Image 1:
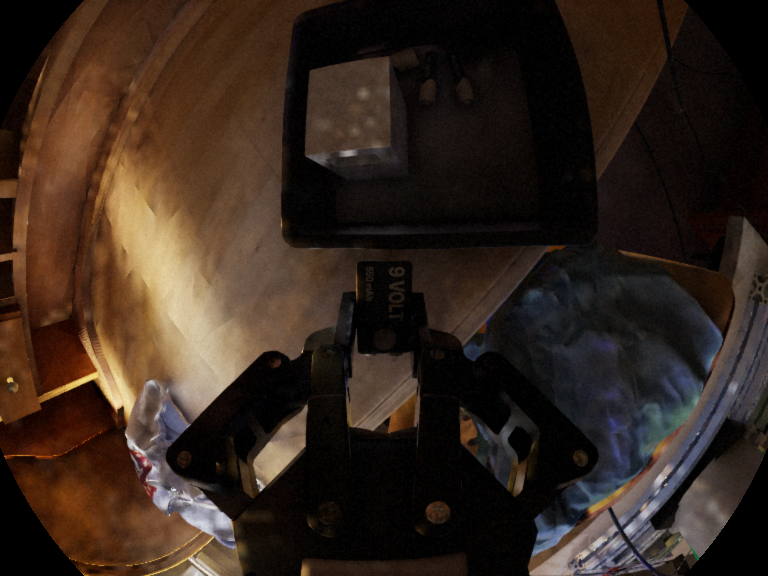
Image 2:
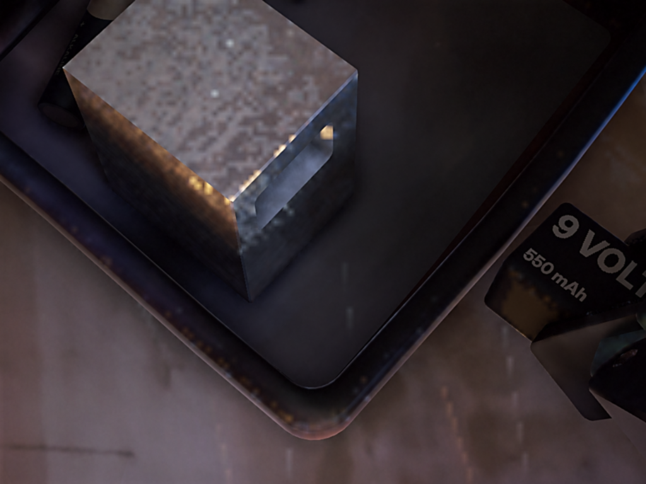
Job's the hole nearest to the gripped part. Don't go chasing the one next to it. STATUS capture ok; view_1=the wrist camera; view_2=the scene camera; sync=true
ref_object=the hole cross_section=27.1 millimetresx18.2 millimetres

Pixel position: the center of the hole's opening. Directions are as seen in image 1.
[354, 160]

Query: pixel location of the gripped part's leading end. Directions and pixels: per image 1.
[383, 260]

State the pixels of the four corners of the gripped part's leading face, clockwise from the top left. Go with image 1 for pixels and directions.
[356, 259], [406, 259], [413, 261], [357, 261]

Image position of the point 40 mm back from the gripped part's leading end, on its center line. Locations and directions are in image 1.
[382, 339]

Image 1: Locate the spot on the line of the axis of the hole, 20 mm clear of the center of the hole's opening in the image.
[354, 197]

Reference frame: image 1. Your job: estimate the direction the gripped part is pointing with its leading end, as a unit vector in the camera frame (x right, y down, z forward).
[0.01, -0.99, -0.15]

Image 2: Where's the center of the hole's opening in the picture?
[295, 176]

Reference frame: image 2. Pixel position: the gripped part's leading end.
[522, 250]

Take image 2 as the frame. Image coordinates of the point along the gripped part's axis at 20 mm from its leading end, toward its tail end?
[596, 306]

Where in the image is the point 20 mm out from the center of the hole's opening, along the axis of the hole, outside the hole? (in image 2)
[361, 227]

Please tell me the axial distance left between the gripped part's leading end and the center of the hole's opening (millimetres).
52.5 mm

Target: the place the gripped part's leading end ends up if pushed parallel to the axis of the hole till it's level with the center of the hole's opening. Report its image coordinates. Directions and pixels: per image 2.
[340, 114]

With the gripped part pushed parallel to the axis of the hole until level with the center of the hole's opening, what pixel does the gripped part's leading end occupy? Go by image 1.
[382, 154]

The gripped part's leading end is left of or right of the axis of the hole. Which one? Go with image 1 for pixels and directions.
Right

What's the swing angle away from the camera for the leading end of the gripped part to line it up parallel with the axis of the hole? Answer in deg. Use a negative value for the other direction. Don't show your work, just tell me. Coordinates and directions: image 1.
-1

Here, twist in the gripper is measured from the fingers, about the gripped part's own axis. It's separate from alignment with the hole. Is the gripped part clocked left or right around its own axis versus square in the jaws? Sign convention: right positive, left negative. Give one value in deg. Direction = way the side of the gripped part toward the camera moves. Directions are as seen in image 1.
6

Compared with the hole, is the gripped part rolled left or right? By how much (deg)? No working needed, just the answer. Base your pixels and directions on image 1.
Right, 18°

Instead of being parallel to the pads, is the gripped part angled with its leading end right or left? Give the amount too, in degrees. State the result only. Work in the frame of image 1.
0°

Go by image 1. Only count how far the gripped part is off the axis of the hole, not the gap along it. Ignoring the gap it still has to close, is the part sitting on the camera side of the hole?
Yes

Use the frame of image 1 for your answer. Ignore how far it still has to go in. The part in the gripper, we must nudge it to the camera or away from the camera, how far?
Away from the camera, 11.2 mm.

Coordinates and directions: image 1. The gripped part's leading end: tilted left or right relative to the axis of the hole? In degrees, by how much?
Right, 1°
